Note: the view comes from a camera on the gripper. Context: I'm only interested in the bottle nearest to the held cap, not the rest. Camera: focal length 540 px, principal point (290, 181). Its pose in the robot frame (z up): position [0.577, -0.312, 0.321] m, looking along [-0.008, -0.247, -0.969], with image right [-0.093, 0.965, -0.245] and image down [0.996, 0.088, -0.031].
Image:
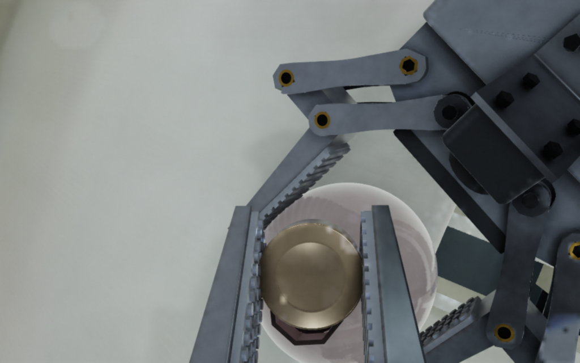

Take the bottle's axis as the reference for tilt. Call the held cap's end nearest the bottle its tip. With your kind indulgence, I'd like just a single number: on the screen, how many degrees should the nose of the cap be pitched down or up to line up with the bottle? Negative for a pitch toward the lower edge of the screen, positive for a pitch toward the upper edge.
-2°
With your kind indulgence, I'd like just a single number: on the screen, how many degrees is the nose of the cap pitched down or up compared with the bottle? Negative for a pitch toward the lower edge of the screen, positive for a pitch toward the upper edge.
+2°
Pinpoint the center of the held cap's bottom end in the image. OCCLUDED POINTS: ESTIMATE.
(313, 268)
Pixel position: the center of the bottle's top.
(305, 307)
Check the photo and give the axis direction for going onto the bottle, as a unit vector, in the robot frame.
[0.00, 0.00, -1.00]
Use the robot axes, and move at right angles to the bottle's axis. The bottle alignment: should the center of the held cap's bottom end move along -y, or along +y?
-y
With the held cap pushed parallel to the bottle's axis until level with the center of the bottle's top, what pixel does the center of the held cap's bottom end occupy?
(314, 266)
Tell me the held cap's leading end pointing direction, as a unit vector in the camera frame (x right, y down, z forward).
[0.08, 0.00, 1.00]
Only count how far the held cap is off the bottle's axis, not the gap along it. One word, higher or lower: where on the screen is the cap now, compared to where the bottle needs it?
higher
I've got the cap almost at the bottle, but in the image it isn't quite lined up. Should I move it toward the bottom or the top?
bottom
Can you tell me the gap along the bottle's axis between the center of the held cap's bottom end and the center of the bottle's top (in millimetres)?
2.6 mm
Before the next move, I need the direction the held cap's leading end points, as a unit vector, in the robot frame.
[-0.02, -0.16, -0.99]
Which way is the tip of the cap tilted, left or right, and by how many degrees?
Left, 9 degrees
